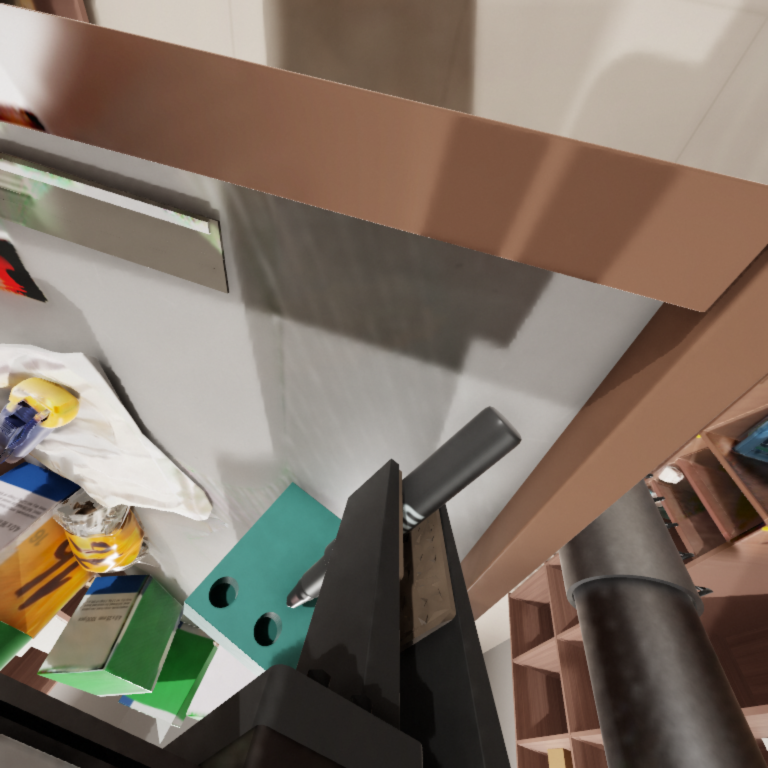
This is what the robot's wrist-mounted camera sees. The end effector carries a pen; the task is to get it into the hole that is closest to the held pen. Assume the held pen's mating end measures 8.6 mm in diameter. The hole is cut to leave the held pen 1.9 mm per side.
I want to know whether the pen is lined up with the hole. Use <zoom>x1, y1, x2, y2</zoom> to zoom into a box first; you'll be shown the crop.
<zoom>220, 540, 340, 660</zoom>
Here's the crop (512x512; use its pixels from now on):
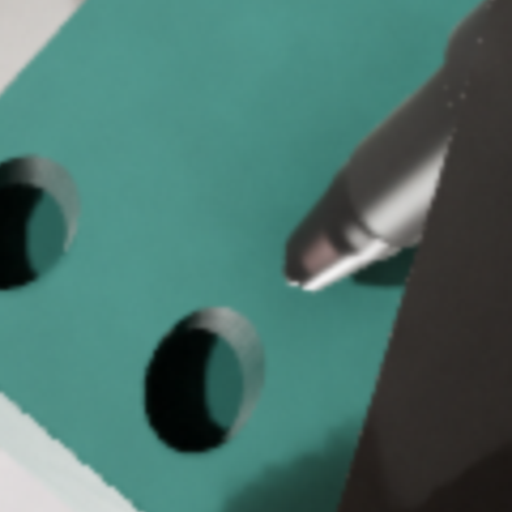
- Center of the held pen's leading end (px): [289, 274]
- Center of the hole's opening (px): [205, 377]
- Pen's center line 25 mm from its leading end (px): [439, 149]
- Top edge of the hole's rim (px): [220, 307]
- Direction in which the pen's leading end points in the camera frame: [-0.67, 0.69, 0.28]
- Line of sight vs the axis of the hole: 11°
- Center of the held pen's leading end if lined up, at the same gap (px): [233, 351]
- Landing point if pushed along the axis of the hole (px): [258, 304]

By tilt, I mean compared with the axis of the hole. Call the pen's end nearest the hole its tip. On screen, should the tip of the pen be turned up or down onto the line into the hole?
up

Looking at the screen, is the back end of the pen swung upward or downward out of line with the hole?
upward

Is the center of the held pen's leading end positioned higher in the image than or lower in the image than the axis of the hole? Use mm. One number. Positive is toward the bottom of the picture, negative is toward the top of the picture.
-6.7
